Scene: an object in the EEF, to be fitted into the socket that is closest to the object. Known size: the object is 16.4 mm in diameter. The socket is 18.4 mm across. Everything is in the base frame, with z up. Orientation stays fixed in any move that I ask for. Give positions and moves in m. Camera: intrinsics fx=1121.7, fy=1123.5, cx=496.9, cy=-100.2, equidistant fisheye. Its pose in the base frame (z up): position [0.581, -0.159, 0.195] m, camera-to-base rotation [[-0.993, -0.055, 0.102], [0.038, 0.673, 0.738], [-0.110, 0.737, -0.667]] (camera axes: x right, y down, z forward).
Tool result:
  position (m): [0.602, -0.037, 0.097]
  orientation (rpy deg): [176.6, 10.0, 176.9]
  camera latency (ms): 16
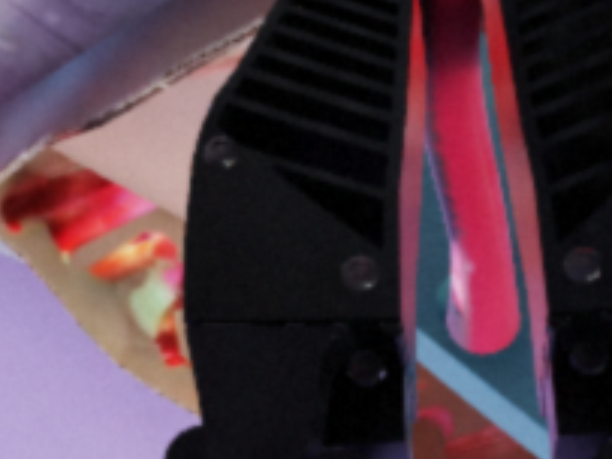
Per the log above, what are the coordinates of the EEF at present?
[0.602, -0.037, 0.097]

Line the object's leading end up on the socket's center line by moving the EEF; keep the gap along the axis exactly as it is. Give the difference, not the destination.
[0.004, 0.000, -0.009]
